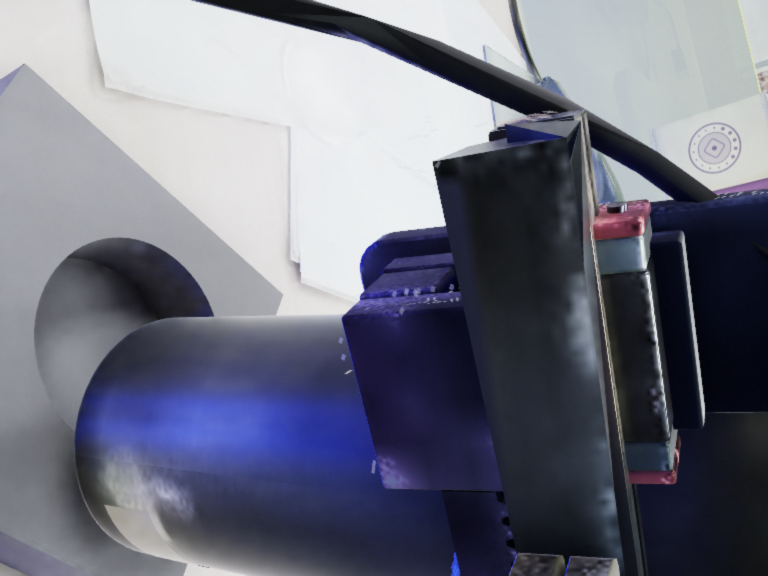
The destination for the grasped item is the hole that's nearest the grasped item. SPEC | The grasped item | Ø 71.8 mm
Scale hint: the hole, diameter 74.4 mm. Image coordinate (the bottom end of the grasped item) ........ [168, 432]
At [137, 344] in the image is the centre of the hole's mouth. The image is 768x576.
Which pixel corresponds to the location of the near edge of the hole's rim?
[36, 362]
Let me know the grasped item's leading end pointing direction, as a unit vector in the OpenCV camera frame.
[-0.82, 0.03, 0.56]
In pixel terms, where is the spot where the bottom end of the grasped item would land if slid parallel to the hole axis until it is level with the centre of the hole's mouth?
[131, 439]
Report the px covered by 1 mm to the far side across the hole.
2.5
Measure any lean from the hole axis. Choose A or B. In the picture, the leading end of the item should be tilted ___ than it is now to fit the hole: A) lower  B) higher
A
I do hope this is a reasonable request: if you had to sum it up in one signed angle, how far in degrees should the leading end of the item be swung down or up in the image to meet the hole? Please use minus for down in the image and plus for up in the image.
-10.3°
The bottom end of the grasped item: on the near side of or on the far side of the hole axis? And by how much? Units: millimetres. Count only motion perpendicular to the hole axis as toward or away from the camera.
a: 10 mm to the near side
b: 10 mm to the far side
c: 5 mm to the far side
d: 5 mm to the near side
a
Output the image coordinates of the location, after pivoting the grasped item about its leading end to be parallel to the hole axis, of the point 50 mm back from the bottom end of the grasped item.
[285, 412]
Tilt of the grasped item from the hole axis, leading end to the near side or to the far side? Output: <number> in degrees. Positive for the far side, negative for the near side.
-0.7
